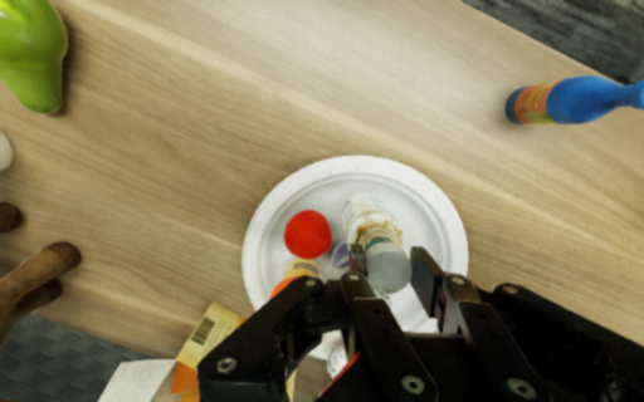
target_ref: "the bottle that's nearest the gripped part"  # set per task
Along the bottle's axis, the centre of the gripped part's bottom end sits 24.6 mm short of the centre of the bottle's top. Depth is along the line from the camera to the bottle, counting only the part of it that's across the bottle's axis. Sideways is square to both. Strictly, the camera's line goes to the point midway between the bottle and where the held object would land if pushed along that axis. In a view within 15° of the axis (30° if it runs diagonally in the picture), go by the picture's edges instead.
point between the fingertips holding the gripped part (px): (384, 260)
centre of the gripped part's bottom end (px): (384, 263)
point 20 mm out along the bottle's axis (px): (386, 264)
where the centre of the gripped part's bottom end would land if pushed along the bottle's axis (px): (377, 246)
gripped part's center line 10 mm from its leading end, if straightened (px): (388, 271)
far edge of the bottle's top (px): (385, 264)
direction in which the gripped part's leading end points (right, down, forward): [0.02, -0.24, 0.97]
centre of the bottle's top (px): (380, 250)
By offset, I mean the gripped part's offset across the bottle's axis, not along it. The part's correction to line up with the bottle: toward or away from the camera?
Away
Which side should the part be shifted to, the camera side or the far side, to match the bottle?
The far side, 3.7 mm.
